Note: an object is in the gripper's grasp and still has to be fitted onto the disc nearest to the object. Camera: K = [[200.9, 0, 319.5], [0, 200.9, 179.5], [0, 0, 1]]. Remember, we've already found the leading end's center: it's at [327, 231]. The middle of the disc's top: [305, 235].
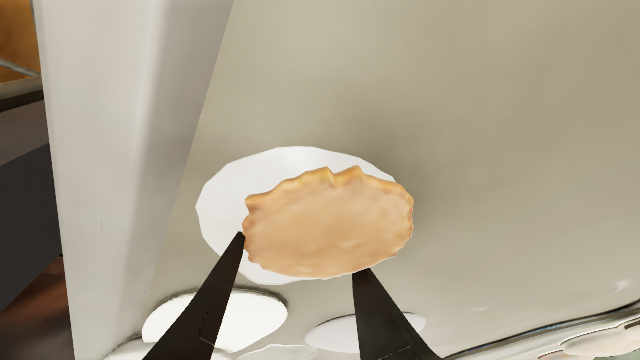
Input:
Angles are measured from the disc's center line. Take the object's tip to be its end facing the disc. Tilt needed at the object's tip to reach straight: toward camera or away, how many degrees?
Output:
Away, 4°
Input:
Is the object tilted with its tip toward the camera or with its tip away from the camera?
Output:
It's tilted 4° with its tip toward the camera.
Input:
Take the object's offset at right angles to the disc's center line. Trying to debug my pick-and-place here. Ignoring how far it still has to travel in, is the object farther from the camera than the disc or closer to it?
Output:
Closer
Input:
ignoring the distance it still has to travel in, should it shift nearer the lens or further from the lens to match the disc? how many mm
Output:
further from the lens, 21.6 mm
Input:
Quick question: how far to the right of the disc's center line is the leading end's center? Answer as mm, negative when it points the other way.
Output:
13.7
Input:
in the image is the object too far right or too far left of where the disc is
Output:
too far right
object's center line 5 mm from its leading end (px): [328, 239]
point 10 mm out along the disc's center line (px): [306, 248]
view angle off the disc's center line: 53°
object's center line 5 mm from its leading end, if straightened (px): [329, 238]
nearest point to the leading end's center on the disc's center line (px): [307, 256]
